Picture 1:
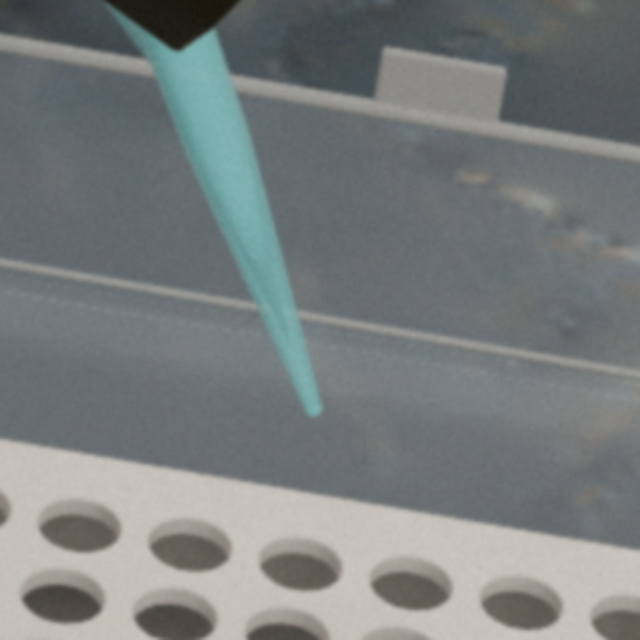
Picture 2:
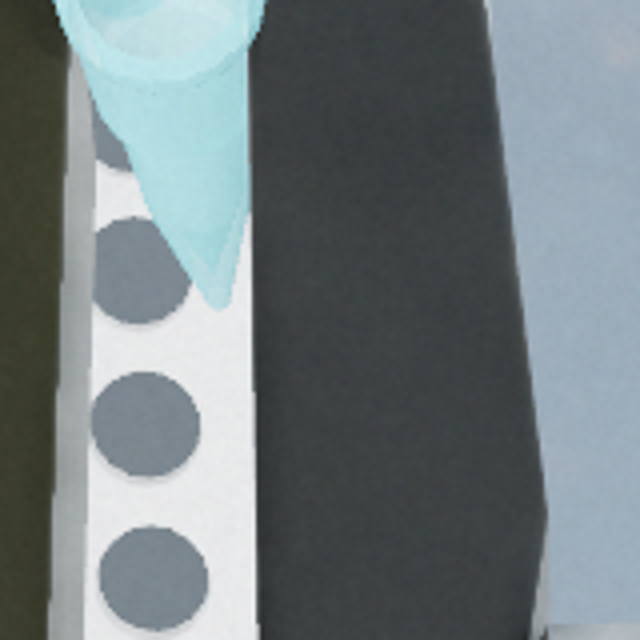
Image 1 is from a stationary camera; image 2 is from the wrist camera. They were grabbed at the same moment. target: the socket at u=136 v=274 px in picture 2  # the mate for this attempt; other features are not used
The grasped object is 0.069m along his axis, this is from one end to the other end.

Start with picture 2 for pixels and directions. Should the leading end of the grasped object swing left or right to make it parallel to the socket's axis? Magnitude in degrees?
left, 1°

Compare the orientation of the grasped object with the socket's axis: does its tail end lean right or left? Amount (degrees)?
left, 1°

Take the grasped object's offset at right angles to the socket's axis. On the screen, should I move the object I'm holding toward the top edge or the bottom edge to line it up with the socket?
bottom

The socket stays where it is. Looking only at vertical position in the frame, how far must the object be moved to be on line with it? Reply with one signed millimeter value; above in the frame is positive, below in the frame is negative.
-1.5 mm

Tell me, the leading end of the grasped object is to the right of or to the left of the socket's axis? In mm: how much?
right, 5.9 mm

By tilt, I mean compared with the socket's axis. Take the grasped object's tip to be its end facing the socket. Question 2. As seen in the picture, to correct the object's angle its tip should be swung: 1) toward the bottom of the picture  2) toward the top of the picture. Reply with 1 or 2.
2

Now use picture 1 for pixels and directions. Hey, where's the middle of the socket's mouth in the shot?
x=300, y=563

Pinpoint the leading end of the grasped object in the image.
x=314, y=410

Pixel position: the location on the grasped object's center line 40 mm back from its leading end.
x=185, y=60

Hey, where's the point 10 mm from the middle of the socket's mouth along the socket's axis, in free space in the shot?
x=314, y=480

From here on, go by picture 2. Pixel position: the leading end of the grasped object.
x=218, y=298

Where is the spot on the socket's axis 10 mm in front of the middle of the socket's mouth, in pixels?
x=129, y=308

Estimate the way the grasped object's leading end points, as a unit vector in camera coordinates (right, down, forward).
[0.10, 0.43, 0.90]

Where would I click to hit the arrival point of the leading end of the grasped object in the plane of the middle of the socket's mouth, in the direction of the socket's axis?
x=222, y=253

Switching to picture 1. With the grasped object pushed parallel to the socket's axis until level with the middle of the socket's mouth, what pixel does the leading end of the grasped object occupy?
x=295, y=522

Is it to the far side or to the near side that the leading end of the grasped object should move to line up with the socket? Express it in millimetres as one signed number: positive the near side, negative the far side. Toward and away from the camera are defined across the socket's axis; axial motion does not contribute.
6.0

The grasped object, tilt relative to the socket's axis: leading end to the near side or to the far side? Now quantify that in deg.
0°
